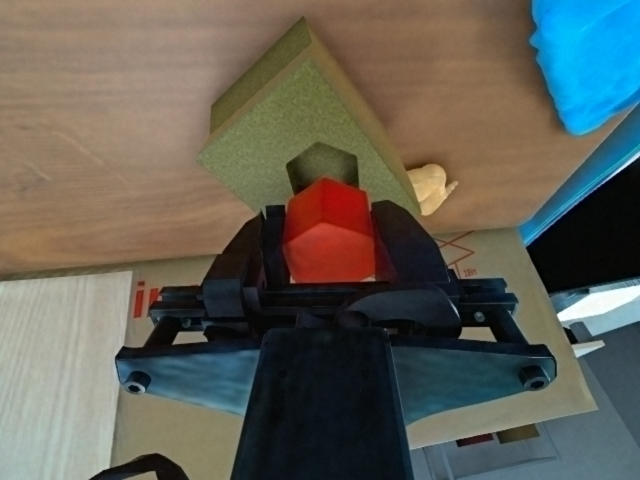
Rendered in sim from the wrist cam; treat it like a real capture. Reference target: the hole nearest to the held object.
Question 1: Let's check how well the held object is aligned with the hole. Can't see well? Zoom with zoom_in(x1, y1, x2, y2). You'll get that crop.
zoom_in(230, 70, 430, 270)
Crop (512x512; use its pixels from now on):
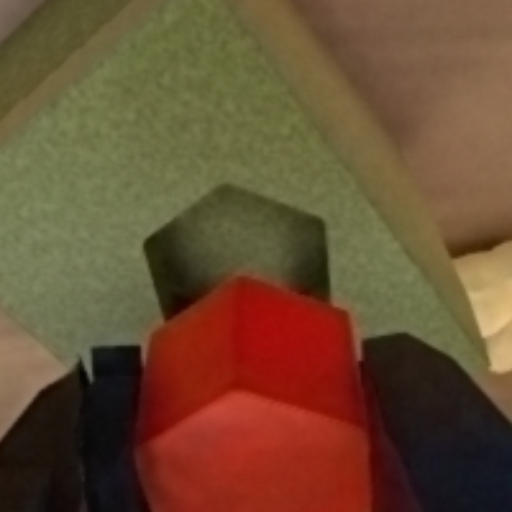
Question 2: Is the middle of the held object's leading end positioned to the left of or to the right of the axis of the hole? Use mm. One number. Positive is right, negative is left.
3.0
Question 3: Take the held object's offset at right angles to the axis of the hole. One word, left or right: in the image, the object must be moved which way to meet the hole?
left
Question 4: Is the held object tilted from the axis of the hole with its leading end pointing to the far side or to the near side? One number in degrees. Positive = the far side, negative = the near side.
-1
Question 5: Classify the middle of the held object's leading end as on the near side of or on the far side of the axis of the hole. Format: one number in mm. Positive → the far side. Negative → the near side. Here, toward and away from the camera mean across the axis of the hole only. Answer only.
1.8
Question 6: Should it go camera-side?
Yes.
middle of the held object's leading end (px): (255, 368)
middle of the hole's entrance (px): (239, 276)
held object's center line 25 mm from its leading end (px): (255, 481)
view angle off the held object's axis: 38°
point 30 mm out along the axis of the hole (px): (236, 380)
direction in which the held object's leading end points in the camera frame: [0.02, -0.68, 0.74]
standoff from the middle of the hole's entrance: 24.4 mm
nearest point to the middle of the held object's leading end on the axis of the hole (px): (236, 358)
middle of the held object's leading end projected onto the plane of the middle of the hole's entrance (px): (256, 285)
